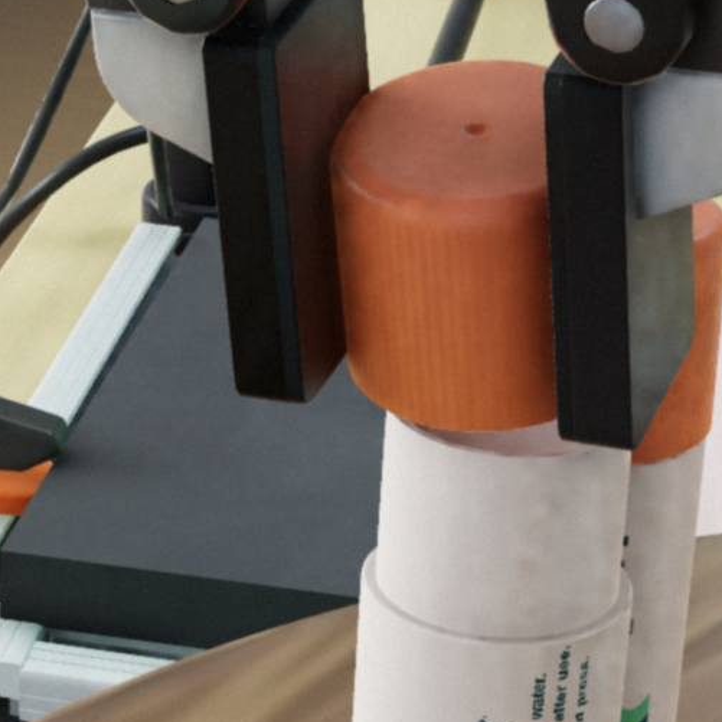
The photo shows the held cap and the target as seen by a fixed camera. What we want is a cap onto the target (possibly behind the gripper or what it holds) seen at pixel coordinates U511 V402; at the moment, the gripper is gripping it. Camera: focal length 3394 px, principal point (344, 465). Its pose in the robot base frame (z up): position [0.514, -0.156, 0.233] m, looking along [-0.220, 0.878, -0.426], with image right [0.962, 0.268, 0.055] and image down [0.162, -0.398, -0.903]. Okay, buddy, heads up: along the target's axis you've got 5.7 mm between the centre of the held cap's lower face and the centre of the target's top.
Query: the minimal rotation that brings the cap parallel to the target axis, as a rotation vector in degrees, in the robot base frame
[-13, 4, 0]
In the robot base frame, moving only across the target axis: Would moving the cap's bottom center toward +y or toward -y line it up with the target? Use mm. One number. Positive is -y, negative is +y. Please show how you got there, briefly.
Move to the right ≈ 2.3 mm, along [0.98, 0.20, 0.00]
Move further from the camera ≈ 0.3 mm, along [-0.20, 0.98, 0.00]
y: 2.3 × 0.2 + 0.3 × 0.98 = 0.8 mm
So: -0.8
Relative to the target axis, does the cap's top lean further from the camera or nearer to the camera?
nearer
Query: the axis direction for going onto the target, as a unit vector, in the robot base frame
[0.00, 0.00, -1.00]
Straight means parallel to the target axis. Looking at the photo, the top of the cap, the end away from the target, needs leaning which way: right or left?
right
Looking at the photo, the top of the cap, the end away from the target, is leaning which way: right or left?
left
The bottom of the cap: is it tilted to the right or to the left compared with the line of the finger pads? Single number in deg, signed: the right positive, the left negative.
-1
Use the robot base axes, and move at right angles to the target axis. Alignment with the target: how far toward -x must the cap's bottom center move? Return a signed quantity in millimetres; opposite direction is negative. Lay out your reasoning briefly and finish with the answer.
Move to the right ≈ 2.3 mm, along [0.98, 0.20, 0.00]
Move further from the camera ≈ 0.3 mm, along [-0.20, 0.98, 0.00]
x: 2.3 × 0.98 + 0.3 × -0.2 = 2.2 mm
So: -2.2
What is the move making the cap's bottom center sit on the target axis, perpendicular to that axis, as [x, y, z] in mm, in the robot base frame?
[2.2, 0.7, 0.0]
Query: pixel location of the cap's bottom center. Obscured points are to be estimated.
(491, 347)
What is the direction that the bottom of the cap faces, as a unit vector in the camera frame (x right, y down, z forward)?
[0.08, 0.80, 0.60]
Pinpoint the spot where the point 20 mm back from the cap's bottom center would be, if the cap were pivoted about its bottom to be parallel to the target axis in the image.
(506, 150)
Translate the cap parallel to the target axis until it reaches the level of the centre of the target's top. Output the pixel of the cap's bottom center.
(486, 402)
